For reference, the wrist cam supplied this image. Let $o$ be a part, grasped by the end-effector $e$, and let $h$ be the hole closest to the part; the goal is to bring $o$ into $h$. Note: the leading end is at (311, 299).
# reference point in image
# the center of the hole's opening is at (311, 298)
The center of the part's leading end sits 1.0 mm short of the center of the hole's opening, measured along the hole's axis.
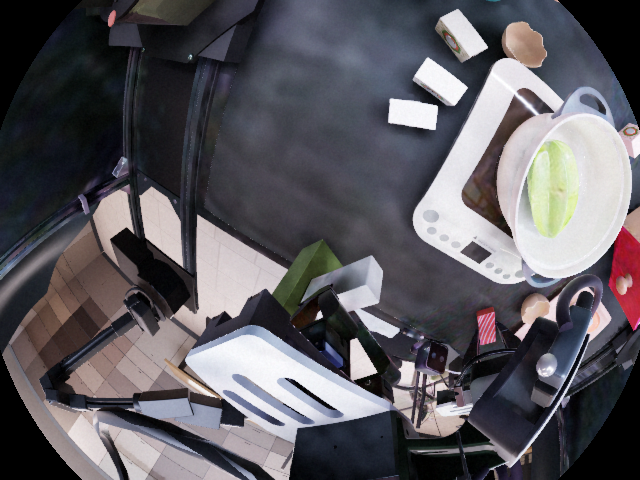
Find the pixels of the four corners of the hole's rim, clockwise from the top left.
(311, 277), (324, 292), (311, 320), (296, 304)
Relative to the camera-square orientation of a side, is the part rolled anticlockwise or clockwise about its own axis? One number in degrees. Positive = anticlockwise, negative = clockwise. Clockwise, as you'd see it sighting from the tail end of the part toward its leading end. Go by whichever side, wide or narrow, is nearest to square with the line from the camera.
36
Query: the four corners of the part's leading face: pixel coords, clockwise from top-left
(311, 279), (323, 293), (312, 321), (297, 306)
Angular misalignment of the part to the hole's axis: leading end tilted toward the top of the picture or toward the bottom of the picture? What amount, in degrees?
Down, 1°
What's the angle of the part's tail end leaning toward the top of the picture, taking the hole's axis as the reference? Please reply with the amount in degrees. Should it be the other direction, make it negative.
1
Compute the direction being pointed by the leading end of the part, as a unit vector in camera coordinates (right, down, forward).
[-0.75, 0.39, 0.53]
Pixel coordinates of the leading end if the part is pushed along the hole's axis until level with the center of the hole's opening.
(310, 299)
